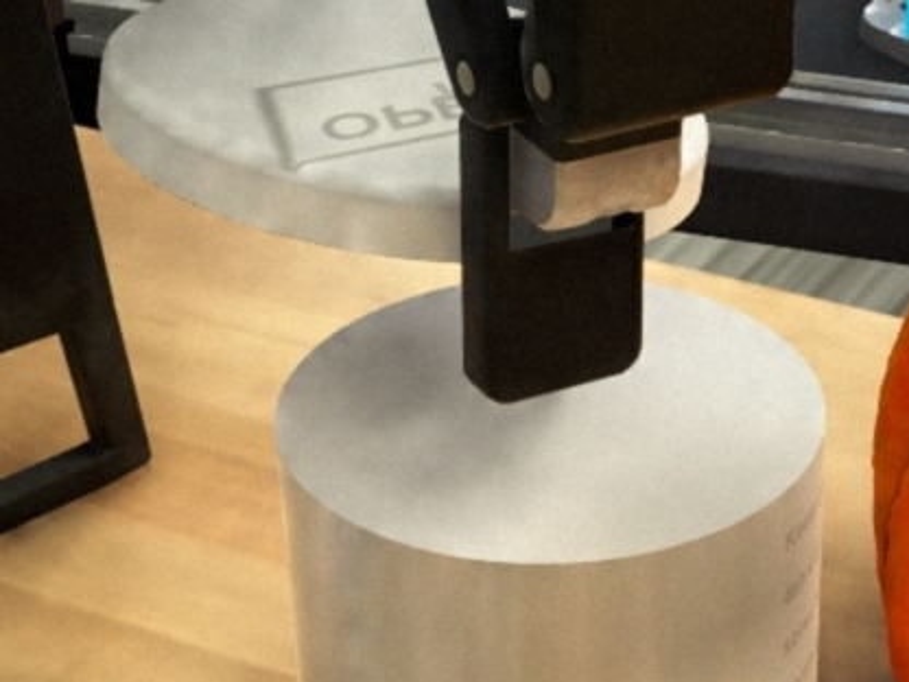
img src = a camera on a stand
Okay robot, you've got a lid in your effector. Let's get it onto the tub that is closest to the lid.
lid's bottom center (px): (402, 141)
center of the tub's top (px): (549, 406)
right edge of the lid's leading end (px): (701, 178)
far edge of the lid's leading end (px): (400, 43)
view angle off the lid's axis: 70°
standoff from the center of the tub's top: 32.8 mm
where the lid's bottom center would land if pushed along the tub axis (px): (414, 357)
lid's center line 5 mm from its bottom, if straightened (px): (400, 106)
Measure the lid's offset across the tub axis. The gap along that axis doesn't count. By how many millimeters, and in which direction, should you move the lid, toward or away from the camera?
14.3 mm toward the camera
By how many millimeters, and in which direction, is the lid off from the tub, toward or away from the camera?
14.3 mm away from the camera
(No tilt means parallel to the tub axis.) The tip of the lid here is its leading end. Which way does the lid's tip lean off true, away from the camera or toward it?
Toward
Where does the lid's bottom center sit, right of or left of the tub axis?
left
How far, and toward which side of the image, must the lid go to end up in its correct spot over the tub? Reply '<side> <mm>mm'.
right 18.0mm
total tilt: 11°
